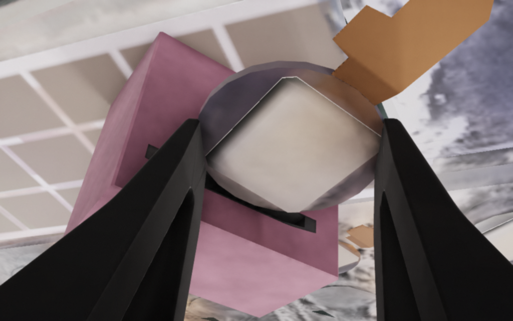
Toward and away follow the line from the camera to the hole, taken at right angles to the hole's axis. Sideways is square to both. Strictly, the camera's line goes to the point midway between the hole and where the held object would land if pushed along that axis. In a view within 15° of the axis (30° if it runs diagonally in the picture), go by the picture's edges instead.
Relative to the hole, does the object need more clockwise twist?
No.

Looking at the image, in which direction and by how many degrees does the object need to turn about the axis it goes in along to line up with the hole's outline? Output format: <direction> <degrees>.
counterclockwise 5

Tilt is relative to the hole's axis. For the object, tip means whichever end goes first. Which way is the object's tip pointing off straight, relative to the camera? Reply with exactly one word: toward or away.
toward

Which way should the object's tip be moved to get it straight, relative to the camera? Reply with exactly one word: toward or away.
away

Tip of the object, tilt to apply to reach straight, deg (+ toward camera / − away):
-4°

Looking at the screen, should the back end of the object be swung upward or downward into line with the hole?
downward

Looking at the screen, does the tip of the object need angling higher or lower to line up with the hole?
Higher

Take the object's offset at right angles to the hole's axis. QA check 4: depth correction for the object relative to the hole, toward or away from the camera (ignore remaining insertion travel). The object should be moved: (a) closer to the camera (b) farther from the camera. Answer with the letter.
b
